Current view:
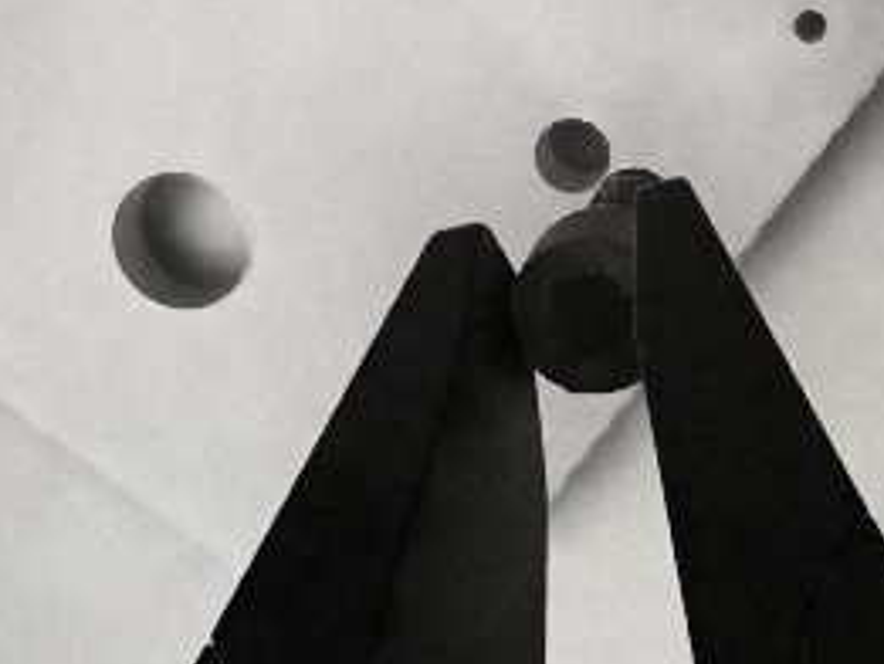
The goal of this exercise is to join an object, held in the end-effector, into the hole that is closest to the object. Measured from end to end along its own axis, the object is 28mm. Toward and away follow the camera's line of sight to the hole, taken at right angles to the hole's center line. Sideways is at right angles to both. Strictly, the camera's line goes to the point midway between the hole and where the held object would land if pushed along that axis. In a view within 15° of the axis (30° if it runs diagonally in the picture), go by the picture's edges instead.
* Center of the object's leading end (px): x=635, y=207
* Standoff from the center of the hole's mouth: 31.3 mm
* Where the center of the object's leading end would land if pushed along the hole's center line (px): x=668, y=132
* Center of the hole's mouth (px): x=572, y=156
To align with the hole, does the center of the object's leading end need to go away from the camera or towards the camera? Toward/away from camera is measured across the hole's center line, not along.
Away
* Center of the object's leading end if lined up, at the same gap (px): x=518, y=236
